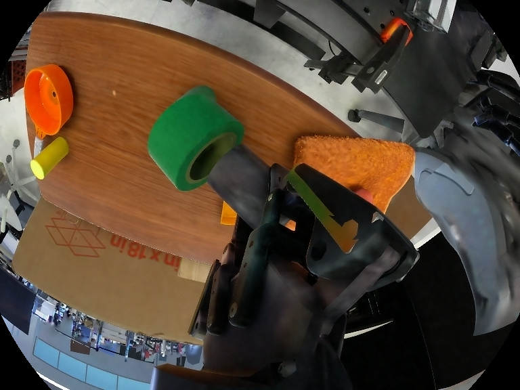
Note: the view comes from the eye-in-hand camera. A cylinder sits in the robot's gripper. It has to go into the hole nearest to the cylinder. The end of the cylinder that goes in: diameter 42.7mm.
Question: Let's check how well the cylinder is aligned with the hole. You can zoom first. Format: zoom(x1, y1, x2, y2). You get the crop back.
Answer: zoom(160, 90, 310, 240)
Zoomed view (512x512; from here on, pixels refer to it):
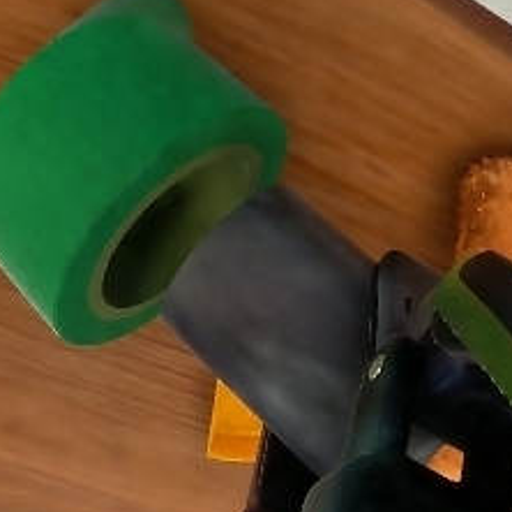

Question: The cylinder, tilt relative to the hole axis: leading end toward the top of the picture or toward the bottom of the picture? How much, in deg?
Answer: 1° down

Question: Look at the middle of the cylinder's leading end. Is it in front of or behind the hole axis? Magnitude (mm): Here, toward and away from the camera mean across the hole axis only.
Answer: 2.8 mm in front

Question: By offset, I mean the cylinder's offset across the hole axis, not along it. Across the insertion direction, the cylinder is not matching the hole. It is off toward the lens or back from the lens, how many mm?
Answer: Toward the lens, 2.8 mm.

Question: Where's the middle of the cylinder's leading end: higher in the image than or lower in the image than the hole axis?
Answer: higher
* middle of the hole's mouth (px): [179, 235]
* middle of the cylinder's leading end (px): [229, 257]
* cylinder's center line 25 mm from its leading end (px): [308, 331]
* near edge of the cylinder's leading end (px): [207, 233]
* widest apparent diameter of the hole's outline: 198 px
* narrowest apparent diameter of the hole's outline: 75 px
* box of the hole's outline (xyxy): [102, 157, 249, 308]
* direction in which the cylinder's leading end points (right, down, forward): [-0.73, -0.68, 0.08]
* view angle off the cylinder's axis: 72°
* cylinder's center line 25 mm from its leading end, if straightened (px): [306, 332]
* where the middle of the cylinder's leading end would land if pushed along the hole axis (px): [189, 218]
